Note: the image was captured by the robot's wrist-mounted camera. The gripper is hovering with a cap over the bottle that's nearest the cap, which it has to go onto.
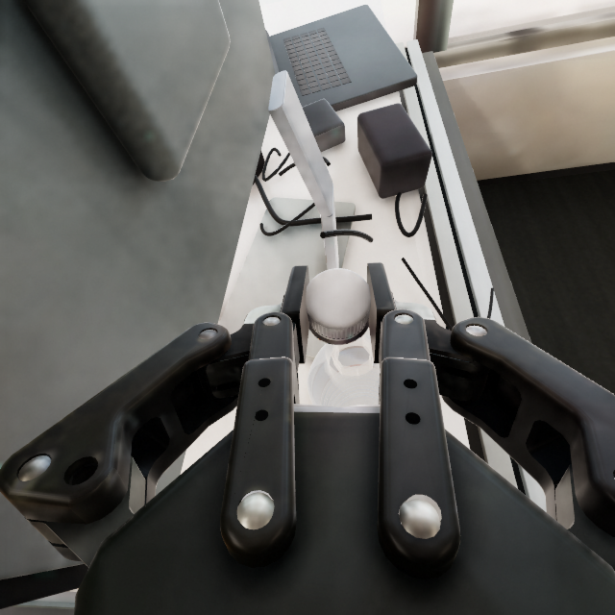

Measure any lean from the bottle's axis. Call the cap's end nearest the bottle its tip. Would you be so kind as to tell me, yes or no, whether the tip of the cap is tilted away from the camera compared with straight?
Yes

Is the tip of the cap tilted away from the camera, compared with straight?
Yes

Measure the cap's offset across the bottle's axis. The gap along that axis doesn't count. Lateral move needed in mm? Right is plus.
3.4 mm

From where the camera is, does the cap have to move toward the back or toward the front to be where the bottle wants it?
front

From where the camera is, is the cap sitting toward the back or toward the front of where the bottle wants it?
back

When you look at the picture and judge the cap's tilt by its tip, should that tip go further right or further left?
The tip should go further right.

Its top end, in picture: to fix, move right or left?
left

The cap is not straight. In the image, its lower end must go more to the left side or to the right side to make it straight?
right
